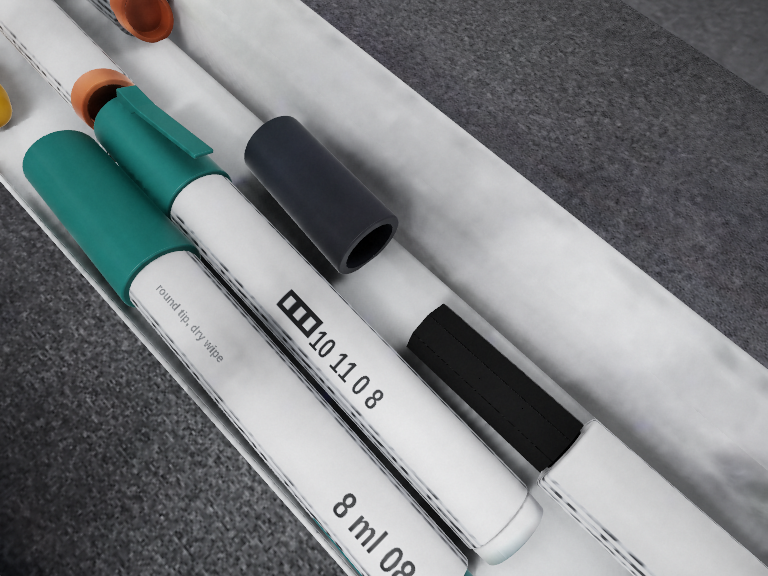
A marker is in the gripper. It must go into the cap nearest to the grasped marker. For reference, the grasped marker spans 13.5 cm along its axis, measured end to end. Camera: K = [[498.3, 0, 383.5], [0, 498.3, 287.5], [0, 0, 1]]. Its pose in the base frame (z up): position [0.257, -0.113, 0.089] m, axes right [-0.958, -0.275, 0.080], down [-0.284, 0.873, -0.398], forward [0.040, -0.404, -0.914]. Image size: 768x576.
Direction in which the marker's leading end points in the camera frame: [-0.69, -0.63, 0.35]

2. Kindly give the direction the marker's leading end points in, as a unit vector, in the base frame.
[0.86, -0.50, -0.13]
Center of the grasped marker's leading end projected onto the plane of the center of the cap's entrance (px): (356, 249)
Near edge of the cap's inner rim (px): (361, 237)
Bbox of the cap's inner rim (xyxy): [345, 222, 391, 267]

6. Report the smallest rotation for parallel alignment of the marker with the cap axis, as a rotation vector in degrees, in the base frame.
[-4, -6, -2]

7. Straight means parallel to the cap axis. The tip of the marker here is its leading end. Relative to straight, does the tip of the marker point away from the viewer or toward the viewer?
away

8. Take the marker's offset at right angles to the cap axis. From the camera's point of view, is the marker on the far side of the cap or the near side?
The near side
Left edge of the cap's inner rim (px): (346, 266)

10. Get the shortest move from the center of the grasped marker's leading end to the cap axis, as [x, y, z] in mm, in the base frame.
[-2.2, -3.5, -2.8]
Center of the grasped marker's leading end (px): (427, 326)
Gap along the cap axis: 25 mm
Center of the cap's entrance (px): (368, 245)

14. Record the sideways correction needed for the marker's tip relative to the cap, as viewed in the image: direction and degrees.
Right, 5°

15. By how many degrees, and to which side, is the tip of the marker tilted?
5° to the left

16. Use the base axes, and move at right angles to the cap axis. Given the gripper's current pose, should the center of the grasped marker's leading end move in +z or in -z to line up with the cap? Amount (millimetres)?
-z, 3 mm
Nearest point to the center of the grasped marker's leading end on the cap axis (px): (438, 319)

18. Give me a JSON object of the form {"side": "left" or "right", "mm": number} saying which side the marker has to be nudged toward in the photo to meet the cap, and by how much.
{"side": "right", "mm": 3}
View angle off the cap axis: 71 degrees
